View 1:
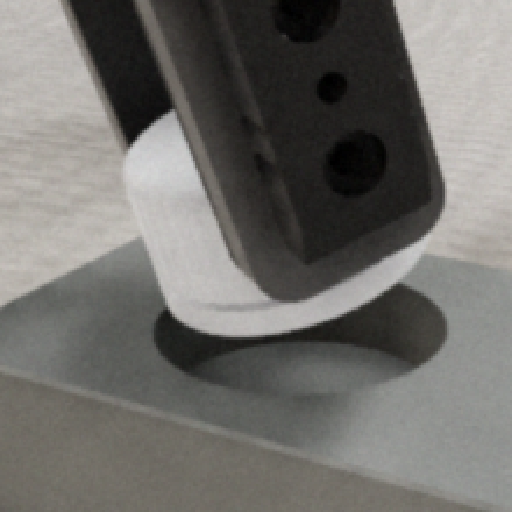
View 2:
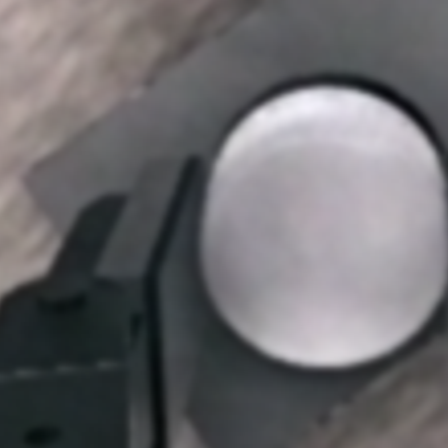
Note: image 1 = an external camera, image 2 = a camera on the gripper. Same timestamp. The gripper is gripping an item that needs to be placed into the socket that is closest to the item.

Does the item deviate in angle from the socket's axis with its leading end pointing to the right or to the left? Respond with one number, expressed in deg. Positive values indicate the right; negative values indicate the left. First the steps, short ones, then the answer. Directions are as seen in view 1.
Leading end at (299, 256)
10 mm back along its center line: (275, 183)
If it were straight, that would be at (299, 176)
The difference has a component of 23.5 px to the left
At about 8.78 px/mm, that's 23.5 / 8.78 = 2.7 mm
Its back end leans asin(2.7 / 10) = 16° that way, so its leading end points to the right
=> 16

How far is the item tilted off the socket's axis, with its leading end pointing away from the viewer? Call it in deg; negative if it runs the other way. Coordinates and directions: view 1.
7

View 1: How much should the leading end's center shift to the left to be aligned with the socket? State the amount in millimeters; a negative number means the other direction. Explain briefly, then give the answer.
Leading end at (299, 256), socket at (302, 324)
Gap along the axis ≈ 8.8 mm
Pushed straight in, it lands at (299, 324)
Its miss has a component of 3.7 px to the left
Scale that way ≈ 8.4 px/mm
Offset = 3.7 / 8.4 = 0.4 mm
=> -0.4
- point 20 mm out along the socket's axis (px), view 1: (303, 167)
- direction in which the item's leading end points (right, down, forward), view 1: [0.20, 0.87, 0.45]
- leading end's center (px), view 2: (327, 201)
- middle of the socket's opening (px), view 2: (330, 193)
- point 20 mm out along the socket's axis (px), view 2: (327, 203)
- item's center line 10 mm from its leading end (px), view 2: (326, 229)
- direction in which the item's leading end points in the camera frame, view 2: [0.01, -0.21, 0.98]
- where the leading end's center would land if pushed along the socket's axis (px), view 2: (329, 196)

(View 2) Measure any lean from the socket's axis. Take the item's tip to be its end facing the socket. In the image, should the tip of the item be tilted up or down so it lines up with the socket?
down

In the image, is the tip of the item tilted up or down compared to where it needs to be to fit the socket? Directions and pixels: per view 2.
up

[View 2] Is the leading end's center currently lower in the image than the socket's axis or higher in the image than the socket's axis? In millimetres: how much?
0.4 mm lower

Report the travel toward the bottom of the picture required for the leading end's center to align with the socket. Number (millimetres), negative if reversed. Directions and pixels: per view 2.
-0.4
